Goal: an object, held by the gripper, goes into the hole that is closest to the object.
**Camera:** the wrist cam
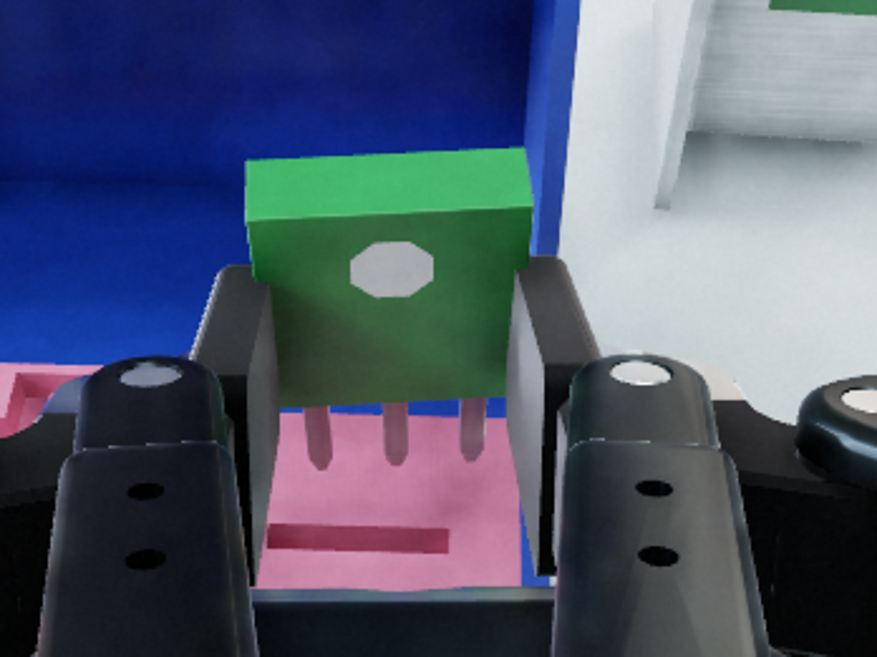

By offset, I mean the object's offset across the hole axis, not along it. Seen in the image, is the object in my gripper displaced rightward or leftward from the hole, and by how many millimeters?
Rightward, 6 mm

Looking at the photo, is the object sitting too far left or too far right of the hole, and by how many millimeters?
Too far right, 6 mm

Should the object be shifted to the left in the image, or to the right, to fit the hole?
It should be shifted to the left.

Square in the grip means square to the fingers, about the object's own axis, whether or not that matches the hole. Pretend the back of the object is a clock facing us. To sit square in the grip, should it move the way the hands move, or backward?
It should move the way the hands move, 3°.

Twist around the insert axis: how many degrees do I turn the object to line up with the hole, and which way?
6°, clockwise

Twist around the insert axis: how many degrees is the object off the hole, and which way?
6°, counterclockwise

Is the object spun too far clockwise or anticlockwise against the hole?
anticlockwise

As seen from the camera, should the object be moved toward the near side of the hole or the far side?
near

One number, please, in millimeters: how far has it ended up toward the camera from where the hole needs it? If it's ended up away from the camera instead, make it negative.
-7 mm
